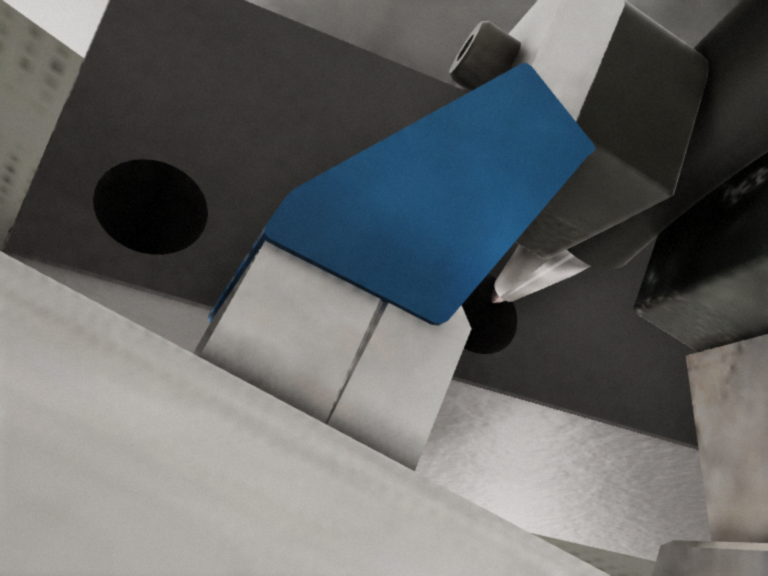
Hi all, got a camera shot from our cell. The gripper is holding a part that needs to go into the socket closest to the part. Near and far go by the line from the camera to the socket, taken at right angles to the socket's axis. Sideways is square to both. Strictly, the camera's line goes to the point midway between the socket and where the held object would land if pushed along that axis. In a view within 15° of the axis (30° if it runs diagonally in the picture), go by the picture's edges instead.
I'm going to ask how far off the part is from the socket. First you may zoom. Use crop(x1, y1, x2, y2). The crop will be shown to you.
crop(400, 240, 620, 460)
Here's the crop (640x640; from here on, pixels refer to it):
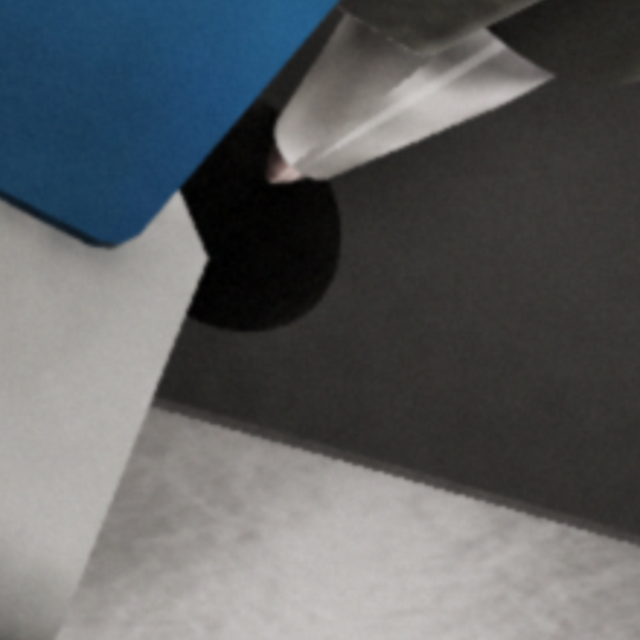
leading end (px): [270, 175]
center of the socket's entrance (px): [218, 199]
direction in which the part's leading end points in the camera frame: [-0.44, 0.47, 0.77]
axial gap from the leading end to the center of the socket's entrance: 7.2 mm
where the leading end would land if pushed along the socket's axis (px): [191, 242]
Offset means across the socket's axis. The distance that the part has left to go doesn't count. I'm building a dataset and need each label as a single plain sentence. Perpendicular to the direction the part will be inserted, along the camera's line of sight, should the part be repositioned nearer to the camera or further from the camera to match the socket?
It should be repositioned further from the camera.
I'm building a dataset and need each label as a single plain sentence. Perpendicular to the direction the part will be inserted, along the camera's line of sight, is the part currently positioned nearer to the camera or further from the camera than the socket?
It is positioned nearer to the camera.
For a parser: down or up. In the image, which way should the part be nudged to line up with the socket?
up
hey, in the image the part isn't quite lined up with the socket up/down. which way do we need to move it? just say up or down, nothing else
up
